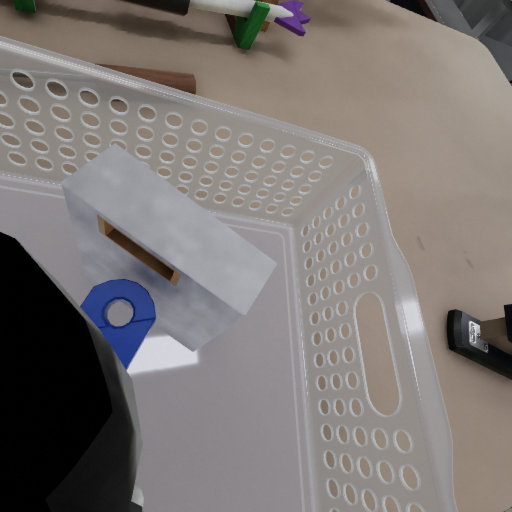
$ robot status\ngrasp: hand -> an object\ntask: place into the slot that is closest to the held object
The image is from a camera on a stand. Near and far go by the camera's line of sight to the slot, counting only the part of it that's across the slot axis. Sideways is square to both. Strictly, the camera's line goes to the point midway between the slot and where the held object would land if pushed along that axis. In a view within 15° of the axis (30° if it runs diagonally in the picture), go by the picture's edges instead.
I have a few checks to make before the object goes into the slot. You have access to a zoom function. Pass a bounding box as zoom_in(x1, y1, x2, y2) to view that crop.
zoom_in(70, 190, 240, 360)
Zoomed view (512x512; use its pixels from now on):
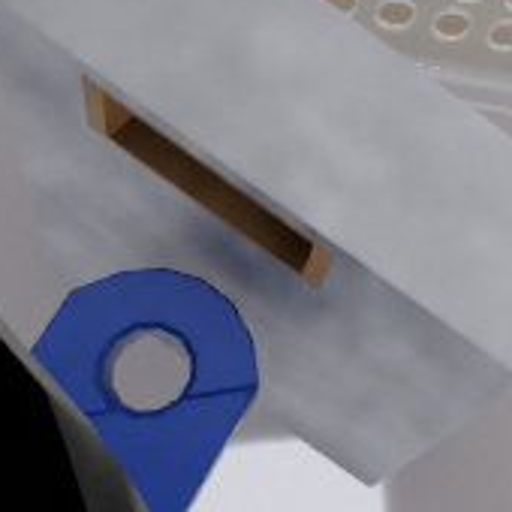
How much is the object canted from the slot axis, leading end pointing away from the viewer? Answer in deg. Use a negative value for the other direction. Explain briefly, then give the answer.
If it were straight, the object would be seen about 74° from end-on
It's seen about 85° from end-on
Its tail end leans 85 - 74 = 11° away from the viewer, so its leading end points toward the viewer
=> -11
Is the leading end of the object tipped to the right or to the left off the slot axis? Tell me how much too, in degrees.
8° left
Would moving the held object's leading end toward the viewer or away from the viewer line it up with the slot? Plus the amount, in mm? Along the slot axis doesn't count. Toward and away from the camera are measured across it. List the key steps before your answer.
Leading end at (209,285), slot at (206,188)
Gap along the axis ≈ 3.4 mm
Pushed straight in, it lands at (227,265)
Its miss has a component of 46.6 px away from the viewer
Scale that way ≈ 2.83 px/mm
Offset = 46.6 / 2.83 = 16.5 mm
=> 16.5 mm toward
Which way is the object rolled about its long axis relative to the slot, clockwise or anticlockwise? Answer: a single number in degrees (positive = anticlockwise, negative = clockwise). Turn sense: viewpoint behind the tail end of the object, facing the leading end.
1
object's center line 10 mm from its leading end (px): (160,356)
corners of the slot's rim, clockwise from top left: (102,92), (314,244), (301,275), (106,135)
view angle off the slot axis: 70°
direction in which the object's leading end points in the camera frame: [0.46, -0.82, 0.34]
